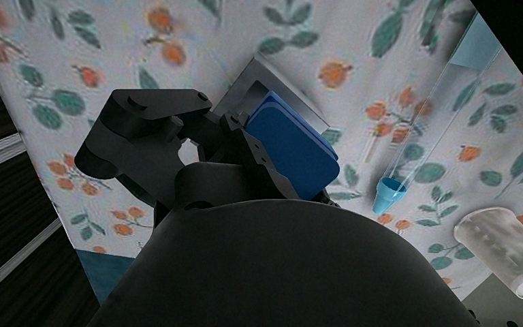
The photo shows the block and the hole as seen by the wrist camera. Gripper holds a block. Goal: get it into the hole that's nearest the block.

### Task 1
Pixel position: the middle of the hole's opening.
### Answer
(261, 130)

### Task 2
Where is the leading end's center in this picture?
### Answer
(274, 146)

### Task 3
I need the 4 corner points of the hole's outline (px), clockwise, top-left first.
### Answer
(256, 78), (311, 127), (265, 171), (213, 132)

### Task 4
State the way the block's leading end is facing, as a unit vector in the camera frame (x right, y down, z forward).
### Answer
[0.06, -0.41, 0.91]

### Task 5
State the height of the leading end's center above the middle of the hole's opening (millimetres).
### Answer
34.1

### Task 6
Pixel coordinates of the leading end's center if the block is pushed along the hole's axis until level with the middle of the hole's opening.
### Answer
(274, 130)

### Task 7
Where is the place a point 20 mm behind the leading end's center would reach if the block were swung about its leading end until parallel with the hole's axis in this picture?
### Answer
(274, 158)

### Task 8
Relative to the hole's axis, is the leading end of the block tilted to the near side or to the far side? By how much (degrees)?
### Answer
6.4° to the far side

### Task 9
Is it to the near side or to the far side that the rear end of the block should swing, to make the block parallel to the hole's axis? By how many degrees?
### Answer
6.4° to the far side

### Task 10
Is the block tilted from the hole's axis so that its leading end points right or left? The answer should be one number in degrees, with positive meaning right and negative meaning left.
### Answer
0.7
